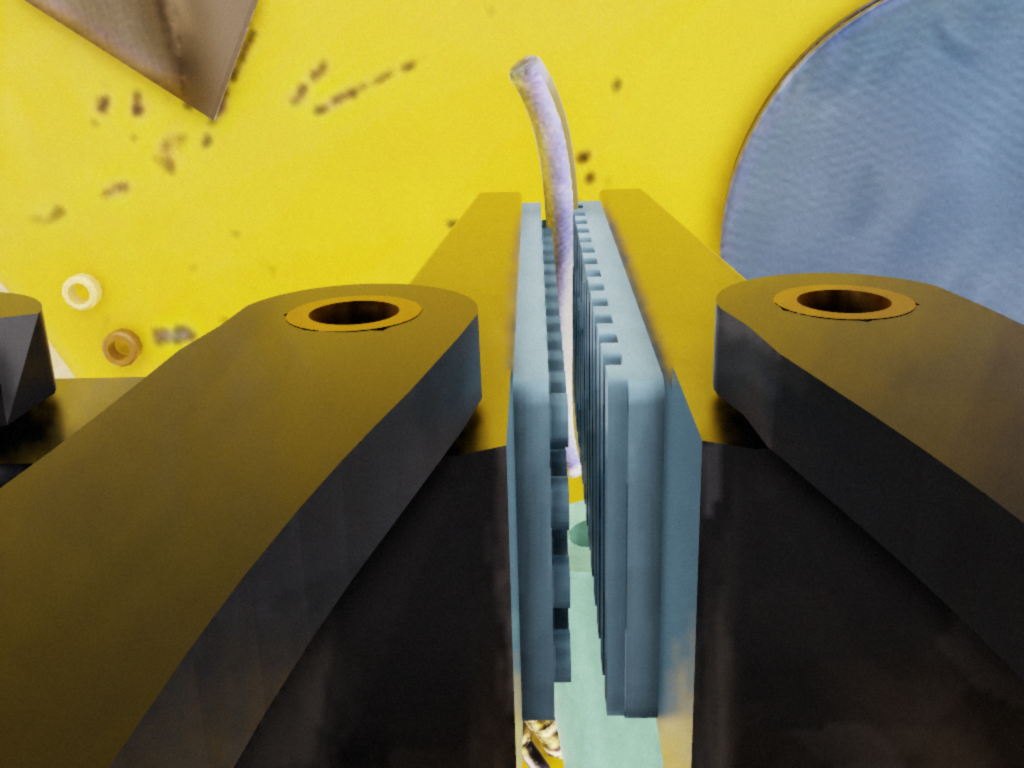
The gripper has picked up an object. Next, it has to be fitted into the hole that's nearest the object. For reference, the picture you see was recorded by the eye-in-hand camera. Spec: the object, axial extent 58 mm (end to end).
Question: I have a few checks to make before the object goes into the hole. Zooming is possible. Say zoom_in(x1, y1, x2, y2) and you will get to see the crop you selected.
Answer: zoom_in(370, 250, 750, 630)
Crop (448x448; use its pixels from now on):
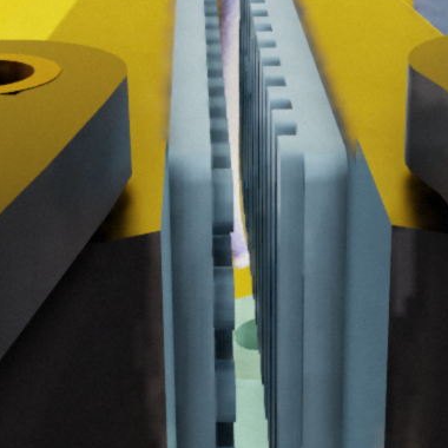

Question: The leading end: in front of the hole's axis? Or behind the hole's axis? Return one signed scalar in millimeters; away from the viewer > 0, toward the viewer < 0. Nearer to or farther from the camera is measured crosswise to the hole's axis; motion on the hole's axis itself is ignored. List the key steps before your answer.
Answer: Leading end at x=239, y=260, hole at x=274, y=331
Gap along the axis ≈ 9.3 mm
Pushed straight in, it lands at x=251, y=335
Its miss has a component of 0.2 px toward the viewer
Scale that way ≈ 4.17 px/mm
Offset = 0.2 / 4.17 = 0.0 mm
Answer: 0.0

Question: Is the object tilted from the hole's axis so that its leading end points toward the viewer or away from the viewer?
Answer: Away

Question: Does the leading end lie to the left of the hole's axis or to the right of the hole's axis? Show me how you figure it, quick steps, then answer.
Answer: Leading end at x=239, y=260, hole at x=274, y=331
Gap along the axis ≈ 9.3 mm
Pushed straight in, it lands at x=251, y=335
Its miss has a component of 22.8 px to the left
Scale that way ≈ 8.95 px/mm
Offset = 22.8 / 8.95 = 2.5 mm
Answer: Left

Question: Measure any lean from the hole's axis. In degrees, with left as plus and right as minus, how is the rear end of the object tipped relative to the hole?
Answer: -4°

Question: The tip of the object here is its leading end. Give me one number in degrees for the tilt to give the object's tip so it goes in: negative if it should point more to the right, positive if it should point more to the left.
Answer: -4°

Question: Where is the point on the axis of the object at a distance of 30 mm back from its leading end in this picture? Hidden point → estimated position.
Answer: x=226, y=51

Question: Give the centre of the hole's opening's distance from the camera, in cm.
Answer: 14.3 cm

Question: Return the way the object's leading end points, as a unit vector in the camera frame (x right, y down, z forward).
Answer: [0.08, 0.70, 0.71]

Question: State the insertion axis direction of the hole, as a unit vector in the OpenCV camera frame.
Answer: [0.16, 0.93, 0.32]

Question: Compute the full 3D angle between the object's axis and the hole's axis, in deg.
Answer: 26°
